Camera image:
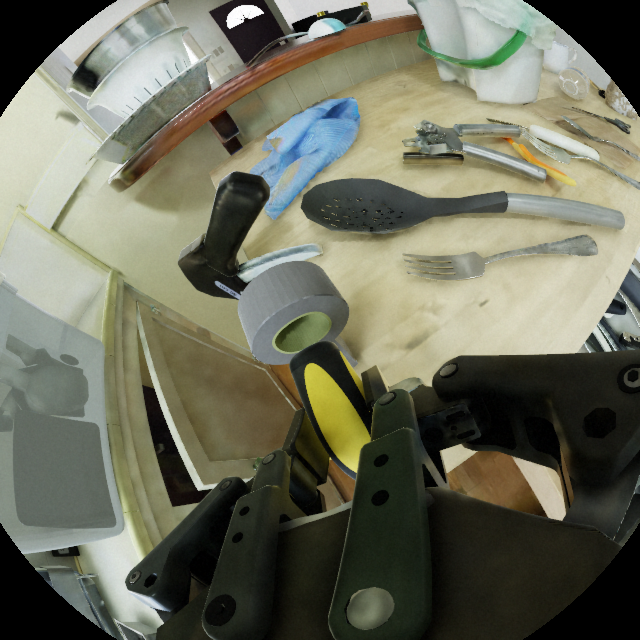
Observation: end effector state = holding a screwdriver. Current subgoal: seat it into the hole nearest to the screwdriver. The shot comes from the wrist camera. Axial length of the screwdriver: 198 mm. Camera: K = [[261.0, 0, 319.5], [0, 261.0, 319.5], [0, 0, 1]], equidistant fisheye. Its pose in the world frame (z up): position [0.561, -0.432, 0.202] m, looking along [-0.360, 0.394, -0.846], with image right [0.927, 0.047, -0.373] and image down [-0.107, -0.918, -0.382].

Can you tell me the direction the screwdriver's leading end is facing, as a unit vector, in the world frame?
[-0.44, 0.86, 0.26]
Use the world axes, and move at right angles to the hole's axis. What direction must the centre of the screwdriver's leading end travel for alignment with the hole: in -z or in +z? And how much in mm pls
-z, 7.7 mm
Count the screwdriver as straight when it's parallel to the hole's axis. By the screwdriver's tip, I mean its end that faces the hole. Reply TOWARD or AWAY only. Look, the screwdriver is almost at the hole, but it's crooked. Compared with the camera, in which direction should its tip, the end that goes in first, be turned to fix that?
AWAY
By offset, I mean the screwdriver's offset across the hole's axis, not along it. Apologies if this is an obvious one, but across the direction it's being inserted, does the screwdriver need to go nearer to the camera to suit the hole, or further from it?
further
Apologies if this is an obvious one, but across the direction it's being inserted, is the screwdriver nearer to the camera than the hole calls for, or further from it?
nearer
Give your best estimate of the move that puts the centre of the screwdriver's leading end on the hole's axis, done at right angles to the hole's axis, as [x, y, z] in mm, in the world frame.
[-1.0, -0.6, -7.7]
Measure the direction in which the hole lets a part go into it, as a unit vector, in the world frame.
[-0.51, 0.86, 0.00]
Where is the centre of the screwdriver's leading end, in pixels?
[308, 348]
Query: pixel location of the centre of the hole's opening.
[302, 334]
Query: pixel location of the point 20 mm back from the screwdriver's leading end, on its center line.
[329, 387]
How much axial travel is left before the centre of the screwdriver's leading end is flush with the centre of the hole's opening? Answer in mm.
12.3 mm
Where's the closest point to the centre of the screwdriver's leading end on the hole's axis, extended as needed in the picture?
[313, 354]
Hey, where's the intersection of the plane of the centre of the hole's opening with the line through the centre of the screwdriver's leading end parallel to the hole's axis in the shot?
[297, 327]
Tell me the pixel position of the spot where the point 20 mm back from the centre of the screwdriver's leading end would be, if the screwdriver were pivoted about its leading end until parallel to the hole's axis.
[328, 385]
